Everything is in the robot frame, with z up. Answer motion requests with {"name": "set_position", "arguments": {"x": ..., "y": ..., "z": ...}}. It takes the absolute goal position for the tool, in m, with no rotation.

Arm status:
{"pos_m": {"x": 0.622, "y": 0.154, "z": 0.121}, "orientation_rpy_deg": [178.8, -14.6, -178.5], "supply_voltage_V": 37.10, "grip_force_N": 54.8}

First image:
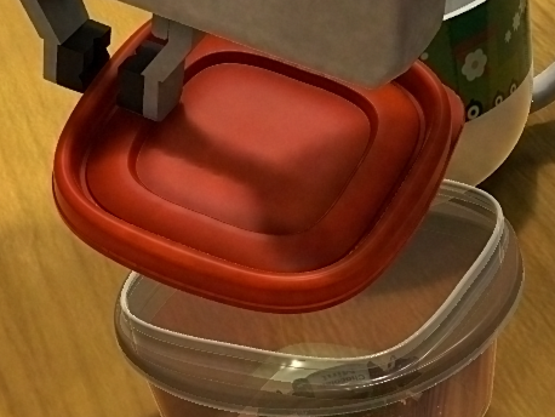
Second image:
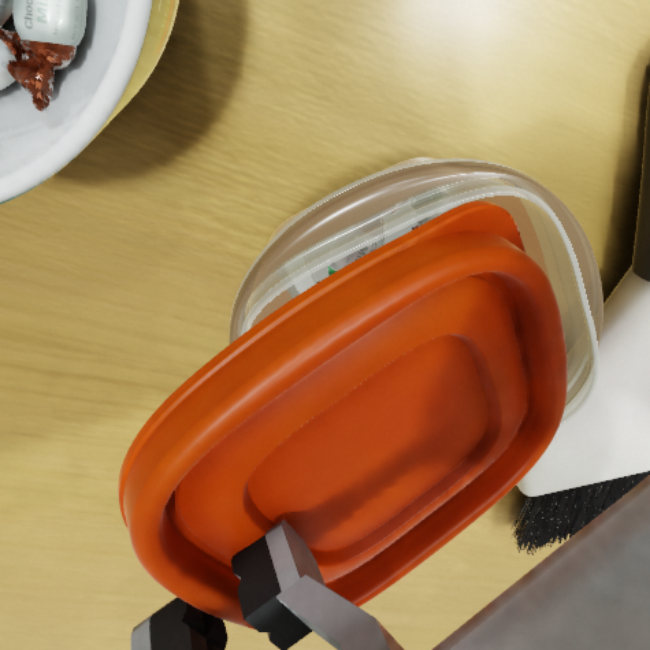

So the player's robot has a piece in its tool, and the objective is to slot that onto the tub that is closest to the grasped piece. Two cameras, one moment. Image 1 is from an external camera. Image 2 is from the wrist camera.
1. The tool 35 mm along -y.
{"name": "set_position", "arguments": {"x": 0.622, "y": 0.119, "z": 0.121}}

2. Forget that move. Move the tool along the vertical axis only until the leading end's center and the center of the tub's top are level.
{"name": "set_position", "arguments": {"x": 0.622, "y": 0.154, "z": 0.096}}
